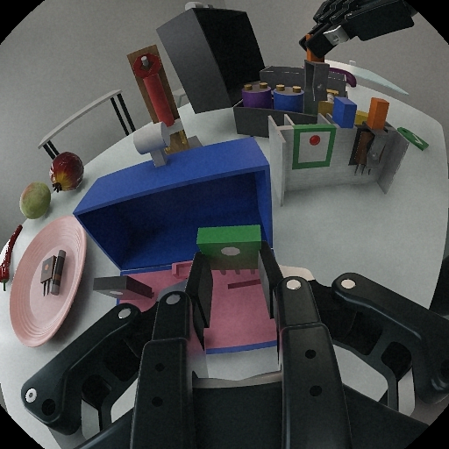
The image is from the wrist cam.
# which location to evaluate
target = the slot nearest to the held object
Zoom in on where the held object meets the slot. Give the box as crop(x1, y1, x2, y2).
crop(190, 210, 290, 310)
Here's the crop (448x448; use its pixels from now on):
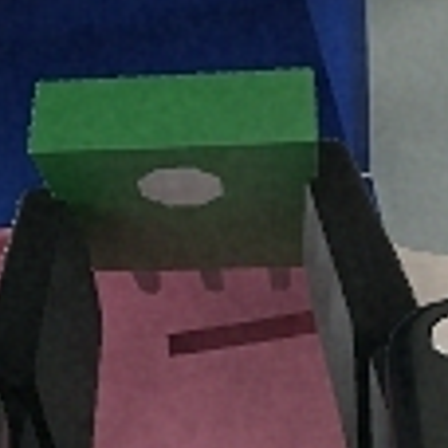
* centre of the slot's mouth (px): (244, 333)
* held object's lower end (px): (217, 290)
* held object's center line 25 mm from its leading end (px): (200, 225)
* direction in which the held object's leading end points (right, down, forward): [0.15, 0.56, 0.81]
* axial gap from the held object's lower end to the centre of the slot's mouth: 6.8 mm
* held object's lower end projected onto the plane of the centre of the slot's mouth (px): (221, 305)
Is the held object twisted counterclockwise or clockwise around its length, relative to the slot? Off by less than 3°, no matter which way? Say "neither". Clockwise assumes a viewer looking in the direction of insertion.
clockwise
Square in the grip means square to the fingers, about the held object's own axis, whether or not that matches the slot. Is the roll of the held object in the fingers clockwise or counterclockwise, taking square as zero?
clockwise
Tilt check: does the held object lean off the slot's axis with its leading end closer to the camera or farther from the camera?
farther
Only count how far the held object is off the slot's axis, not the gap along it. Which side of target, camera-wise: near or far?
Far.
